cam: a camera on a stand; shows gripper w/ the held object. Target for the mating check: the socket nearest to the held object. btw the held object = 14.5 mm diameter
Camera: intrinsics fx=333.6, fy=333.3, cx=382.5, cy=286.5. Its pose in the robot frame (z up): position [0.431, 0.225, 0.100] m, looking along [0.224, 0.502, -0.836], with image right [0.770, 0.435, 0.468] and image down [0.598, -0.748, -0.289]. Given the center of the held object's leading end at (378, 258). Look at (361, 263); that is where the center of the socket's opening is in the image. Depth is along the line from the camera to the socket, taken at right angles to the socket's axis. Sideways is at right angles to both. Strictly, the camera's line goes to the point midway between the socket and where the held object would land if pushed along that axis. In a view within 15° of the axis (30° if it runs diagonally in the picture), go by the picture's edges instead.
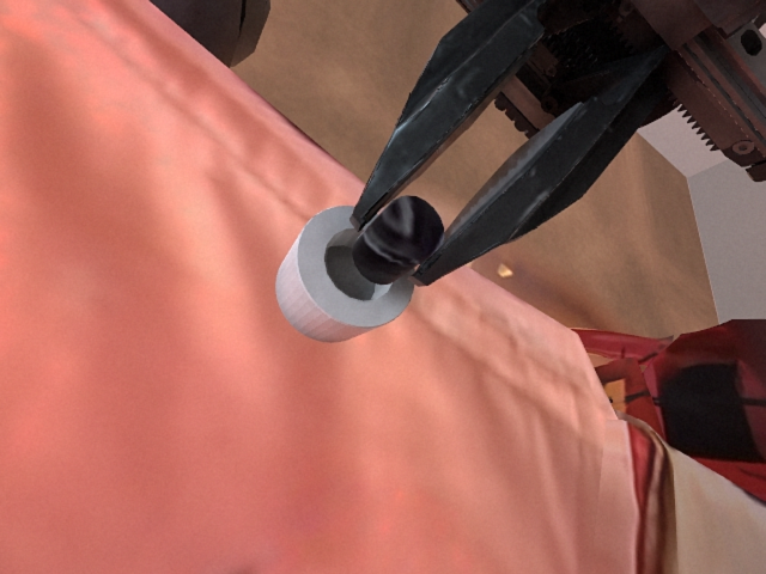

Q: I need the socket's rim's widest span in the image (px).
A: 78 px

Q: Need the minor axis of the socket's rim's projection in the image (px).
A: 65 px

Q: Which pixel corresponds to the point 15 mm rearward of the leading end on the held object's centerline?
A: (410, 230)

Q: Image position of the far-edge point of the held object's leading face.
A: (394, 244)

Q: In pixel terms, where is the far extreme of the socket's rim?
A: (385, 244)

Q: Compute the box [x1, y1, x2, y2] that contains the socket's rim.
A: [323, 228, 395, 301]

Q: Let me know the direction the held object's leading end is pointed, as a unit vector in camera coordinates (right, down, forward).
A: [-0.48, 0.34, 0.81]

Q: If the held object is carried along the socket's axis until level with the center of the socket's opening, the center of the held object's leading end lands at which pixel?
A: (369, 265)

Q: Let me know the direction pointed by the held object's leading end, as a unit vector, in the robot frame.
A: [0.01, -0.06, -1.00]

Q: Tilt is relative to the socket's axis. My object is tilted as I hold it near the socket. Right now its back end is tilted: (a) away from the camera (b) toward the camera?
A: a

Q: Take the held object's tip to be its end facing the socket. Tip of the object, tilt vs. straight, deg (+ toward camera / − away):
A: 3°

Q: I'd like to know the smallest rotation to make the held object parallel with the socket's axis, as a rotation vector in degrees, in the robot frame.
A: [3, 1, 0]

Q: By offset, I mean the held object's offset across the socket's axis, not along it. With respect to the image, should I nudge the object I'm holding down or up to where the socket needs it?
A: up

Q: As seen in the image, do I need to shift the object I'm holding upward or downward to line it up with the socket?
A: upward

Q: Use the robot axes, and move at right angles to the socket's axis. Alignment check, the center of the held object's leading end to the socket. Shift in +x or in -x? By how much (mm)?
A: -x, 2.1 mm

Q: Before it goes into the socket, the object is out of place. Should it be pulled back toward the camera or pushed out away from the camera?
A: Pulled back

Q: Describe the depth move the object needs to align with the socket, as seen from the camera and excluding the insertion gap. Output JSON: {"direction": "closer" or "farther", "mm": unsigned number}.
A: {"direction": "closer", "mm": 1.5}

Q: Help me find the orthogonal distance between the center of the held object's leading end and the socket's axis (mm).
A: 2.3 mm
